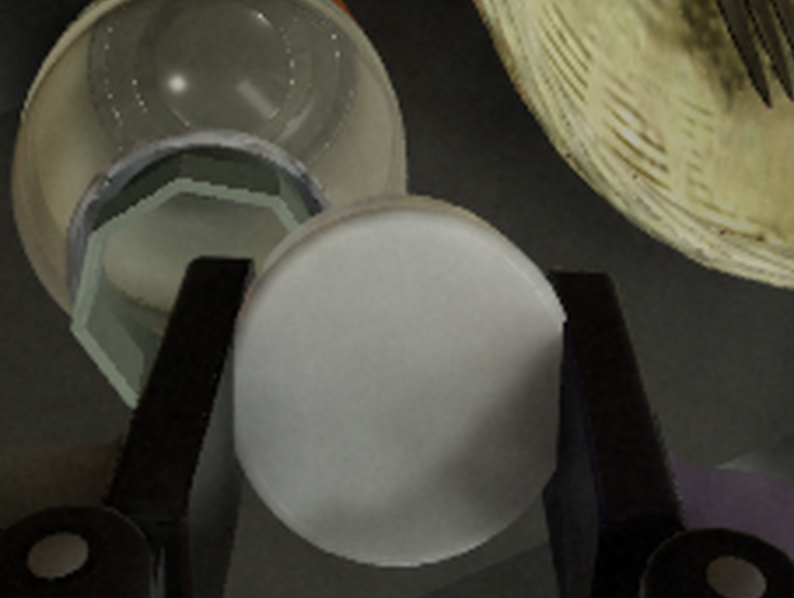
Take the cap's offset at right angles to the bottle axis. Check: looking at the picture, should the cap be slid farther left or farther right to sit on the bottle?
Farther left
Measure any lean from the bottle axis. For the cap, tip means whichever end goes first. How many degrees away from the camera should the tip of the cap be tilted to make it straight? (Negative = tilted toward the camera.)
-13°
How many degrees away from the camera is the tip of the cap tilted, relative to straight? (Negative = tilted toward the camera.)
13°
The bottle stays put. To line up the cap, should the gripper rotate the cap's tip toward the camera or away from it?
Rotate the tip 13° toward the camera.
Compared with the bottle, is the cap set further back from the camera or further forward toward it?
Further back
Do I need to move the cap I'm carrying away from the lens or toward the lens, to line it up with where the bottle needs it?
I need to move it toward the lens.
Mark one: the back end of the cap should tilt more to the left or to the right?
right
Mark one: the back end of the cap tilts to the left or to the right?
left
